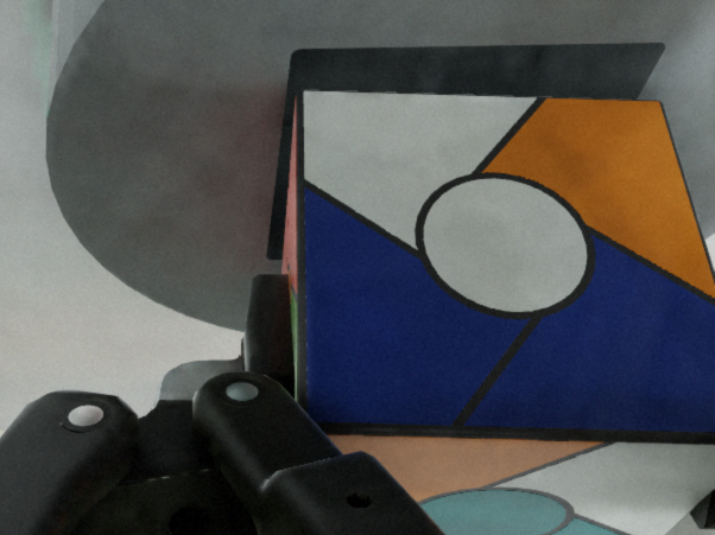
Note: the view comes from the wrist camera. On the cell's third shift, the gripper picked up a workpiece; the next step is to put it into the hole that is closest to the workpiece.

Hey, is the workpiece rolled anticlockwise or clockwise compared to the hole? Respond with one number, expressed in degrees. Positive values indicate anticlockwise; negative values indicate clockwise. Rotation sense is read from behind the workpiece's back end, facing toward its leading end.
2
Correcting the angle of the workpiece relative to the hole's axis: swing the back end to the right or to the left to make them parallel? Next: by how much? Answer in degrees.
5° right
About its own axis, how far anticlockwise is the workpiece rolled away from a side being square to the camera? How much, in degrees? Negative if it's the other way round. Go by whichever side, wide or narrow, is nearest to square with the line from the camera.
-14
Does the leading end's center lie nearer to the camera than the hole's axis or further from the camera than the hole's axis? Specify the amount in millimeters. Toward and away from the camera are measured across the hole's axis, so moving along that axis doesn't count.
5.2 mm further
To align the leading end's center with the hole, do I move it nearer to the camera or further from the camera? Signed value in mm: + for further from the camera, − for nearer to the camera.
-5.2
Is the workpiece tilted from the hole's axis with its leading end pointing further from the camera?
yes
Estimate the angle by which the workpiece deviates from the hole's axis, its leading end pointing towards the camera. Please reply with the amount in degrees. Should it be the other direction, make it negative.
-3
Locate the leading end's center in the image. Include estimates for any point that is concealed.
(447, 203)
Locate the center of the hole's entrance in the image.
(442, 164)
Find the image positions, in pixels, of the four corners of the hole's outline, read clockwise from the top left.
(291, 49), (668, 42), (553, 249), (265, 260)
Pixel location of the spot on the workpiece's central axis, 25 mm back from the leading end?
(462, 325)
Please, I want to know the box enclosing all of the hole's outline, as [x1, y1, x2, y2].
[265, 42, 668, 260]
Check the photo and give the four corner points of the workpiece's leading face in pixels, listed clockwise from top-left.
(295, 86), (665, 97), (564, 293), (280, 285)
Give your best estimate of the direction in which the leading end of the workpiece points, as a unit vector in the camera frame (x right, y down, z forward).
[0.02, -0.80, 0.59]
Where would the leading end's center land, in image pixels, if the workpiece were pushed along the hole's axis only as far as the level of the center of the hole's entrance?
(442, 181)
